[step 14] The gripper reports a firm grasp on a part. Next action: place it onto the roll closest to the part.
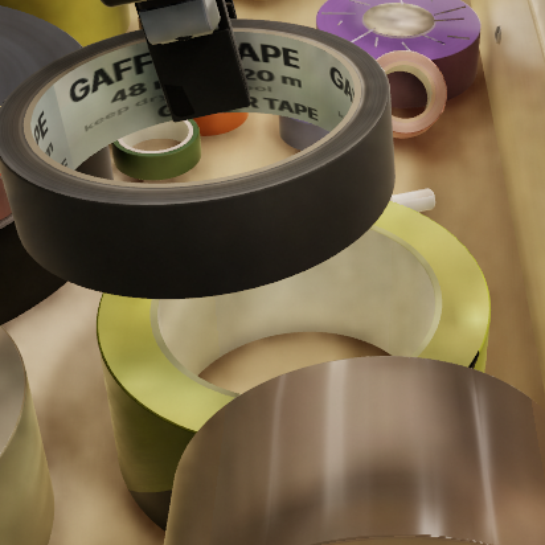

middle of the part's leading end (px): (211, 185)
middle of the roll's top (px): (299, 298)
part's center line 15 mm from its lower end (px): (203, 134)
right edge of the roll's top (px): (488, 281)
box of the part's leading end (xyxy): [17, 97, 394, 300]
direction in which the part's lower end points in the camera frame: [0.00, 0.84, 0.55]
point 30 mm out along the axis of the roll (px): (295, 214)
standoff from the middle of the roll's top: 43.5 mm
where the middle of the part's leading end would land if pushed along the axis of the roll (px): (224, 313)
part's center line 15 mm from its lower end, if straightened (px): (206, 135)
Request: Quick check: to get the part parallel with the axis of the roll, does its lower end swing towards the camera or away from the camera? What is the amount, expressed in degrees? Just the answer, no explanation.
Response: 4° away
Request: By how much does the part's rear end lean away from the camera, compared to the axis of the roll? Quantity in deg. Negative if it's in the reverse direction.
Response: 4
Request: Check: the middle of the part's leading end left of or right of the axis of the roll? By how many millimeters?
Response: 20.7 mm left
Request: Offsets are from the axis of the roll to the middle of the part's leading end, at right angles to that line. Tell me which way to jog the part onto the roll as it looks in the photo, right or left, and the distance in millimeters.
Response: Right, 20.7 millimeters
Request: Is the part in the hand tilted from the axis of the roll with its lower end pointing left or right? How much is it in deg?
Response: 3° right
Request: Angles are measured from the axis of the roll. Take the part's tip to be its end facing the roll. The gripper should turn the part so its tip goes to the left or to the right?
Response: So the tip goes to the left.
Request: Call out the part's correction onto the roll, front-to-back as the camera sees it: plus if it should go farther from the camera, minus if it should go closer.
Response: +3.3 mm
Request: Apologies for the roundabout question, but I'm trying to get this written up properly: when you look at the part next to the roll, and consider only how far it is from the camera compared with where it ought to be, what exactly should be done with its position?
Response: Move it farther from the camera
